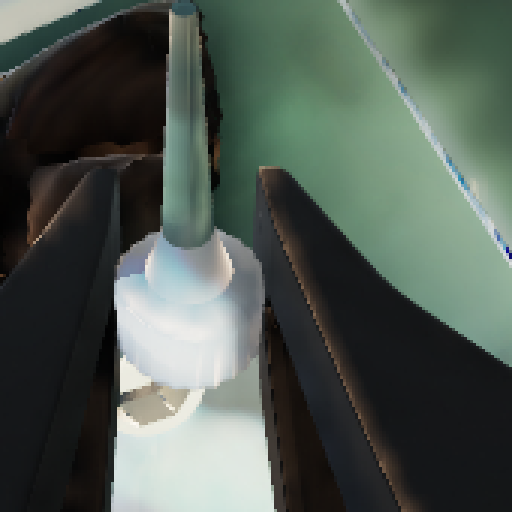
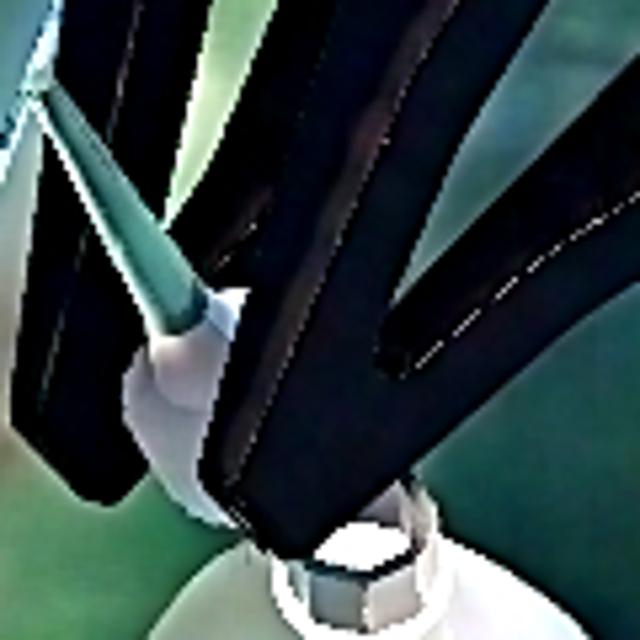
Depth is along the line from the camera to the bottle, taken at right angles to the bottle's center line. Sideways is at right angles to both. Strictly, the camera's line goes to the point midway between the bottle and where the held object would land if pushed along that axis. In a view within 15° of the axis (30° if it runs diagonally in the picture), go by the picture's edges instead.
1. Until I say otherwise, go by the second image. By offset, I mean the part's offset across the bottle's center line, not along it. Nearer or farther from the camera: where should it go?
nearer
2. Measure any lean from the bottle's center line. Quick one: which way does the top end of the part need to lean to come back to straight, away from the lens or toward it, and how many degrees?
Toward the lens, 2°
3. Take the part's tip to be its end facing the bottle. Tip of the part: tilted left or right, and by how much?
Right by 16°
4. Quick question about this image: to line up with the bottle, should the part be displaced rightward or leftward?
It should be displaced rightward.
